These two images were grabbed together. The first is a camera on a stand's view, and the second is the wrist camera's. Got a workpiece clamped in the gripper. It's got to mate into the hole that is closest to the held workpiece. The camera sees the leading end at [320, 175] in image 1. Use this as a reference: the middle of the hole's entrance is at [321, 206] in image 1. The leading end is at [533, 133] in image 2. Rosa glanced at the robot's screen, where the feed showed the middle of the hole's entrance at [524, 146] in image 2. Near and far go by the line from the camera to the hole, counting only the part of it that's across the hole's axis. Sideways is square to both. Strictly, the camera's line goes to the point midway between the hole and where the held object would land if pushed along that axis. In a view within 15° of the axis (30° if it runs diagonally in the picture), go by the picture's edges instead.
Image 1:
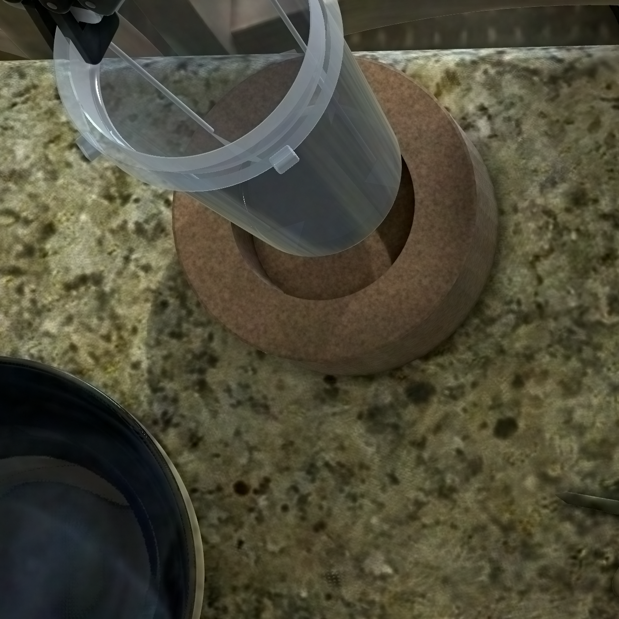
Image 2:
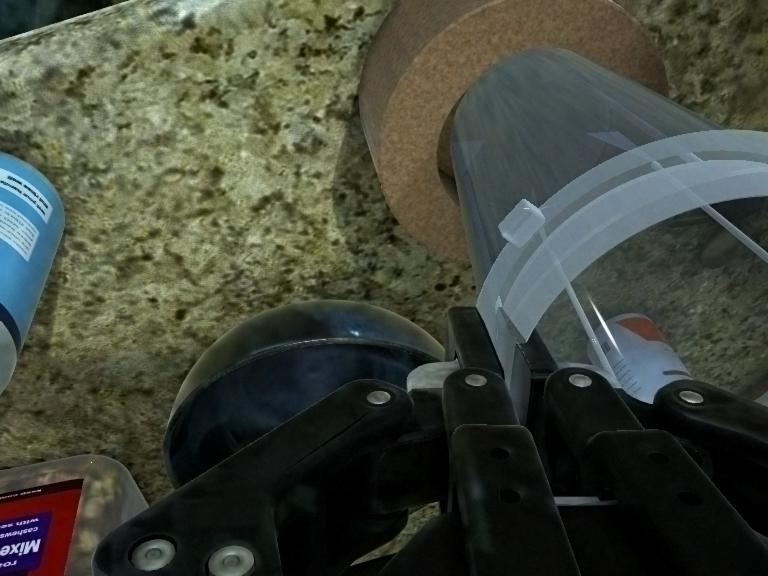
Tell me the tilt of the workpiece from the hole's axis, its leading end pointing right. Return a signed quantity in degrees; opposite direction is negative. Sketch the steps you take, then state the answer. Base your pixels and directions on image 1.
Leading end at [320, 175]
50 mm back along its center line: [283, 137]
If it were straight, that would be at [291, 152]
The difference has a component of 7.9 px left
At about 2.44 px/mm, that's 7.9 / 2.44 = 3.2 mm
Its rear end leans asin(3.2 / 50) = 4° that way, so its leading end points right
Answer: 4
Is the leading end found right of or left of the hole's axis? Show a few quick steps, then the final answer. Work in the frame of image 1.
Leading end at [320, 175], hole at [321, 206]
Gap along the axis ≈ 10.3 mm
Pushed straight in, it lands at [325, 180]
Its miss has a component of 4.5 px right
Scale that way ≈ 2.29 px/mm
Offset = 4.5 / 2.29 = 2.0 mm
Answer: Right
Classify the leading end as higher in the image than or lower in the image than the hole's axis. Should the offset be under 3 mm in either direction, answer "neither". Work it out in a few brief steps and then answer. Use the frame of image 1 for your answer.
Leading end at [320, 175], hole at [321, 206]
Gap along the axis ≈ 10.3 mm
Pushed straight in, it lands at [325, 180]
Its miss has a component of 25.5 px up in the image
Scale that way ≈ 2.32 px/mm
Offset = 25.5 / 2.32 = 11.0 mm
Answer: Higher
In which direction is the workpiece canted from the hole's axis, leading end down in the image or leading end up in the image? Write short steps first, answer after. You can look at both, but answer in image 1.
Leading end at [320, 175]
50 mm back along its center line: [283, 137]
If it were straight, that would be at [291, 152]
The difference has a component of 15.9 px up in the image
At about 2.46 px/mm, that's 15.9 / 2.46 = 6.5 mm
Its rear end leans asin(6.5 / 50) = 7° that way, so its leading end points down in the image
Answer: Down
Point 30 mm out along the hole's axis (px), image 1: [304, 193]
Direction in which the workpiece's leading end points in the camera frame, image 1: [0.30, 0.25, 0.92]
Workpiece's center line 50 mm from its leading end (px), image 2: [568, 181]
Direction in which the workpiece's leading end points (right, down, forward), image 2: [-0.07, -0.54, 0.84]
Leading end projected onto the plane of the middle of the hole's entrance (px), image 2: [525, 123]
